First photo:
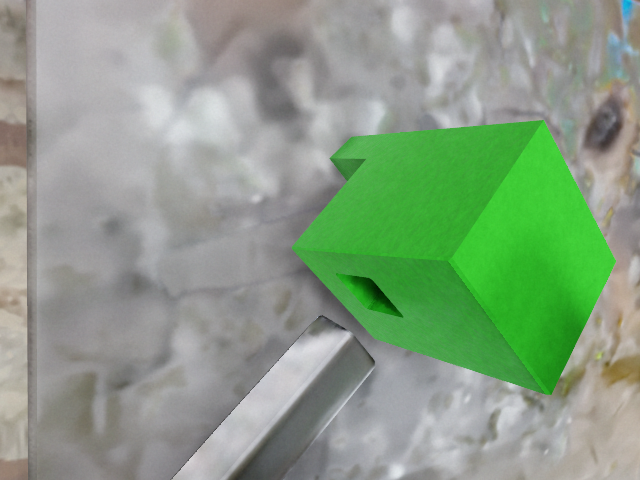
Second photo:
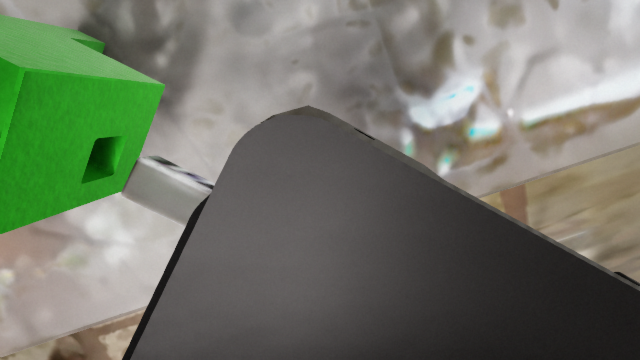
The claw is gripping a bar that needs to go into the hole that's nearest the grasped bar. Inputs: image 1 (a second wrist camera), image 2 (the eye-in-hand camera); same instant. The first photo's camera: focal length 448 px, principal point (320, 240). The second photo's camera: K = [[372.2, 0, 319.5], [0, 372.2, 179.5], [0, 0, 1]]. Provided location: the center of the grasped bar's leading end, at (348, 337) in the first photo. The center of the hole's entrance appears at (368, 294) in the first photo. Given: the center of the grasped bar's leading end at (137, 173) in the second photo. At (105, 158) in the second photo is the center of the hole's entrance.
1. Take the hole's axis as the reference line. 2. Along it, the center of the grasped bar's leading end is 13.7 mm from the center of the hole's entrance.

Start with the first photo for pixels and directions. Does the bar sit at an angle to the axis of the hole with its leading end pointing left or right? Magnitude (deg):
5 degrees right
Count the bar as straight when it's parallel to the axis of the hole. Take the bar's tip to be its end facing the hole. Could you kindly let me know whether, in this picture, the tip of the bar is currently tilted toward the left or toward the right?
The tip is tilted toward the right.
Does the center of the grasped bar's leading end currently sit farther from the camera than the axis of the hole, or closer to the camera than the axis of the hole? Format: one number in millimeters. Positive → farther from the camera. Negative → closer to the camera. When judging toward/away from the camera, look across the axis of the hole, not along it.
-1.4
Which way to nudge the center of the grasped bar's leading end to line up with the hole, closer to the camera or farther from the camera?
farther
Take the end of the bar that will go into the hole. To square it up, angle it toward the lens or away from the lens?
Away from the lens
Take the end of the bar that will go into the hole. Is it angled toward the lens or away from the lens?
Toward the lens
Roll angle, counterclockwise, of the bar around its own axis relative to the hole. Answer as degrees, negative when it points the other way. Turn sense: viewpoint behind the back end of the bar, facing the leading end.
-8
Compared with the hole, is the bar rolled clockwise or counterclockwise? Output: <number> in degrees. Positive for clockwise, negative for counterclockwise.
+8
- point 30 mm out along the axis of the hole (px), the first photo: (304, 382)
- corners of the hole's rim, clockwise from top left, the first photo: (334, 272), (371, 278), (405, 318), (366, 308)
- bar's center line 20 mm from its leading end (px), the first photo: (298, 396)
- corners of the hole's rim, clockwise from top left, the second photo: (95, 138), (128, 134), (113, 175), (80, 184)
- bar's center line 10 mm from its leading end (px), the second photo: (165, 186)
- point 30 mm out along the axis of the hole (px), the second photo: (182, 196)
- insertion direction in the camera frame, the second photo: [-0.90, -0.44, 0.00]
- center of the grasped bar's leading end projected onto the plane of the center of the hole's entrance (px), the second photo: (101, 156)
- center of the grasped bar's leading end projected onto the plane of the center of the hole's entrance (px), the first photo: (376, 298)
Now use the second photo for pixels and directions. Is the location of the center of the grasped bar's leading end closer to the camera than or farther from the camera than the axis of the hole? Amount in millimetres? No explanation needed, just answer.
2.8 mm closer
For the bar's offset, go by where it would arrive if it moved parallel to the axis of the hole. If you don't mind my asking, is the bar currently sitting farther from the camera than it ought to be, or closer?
closer
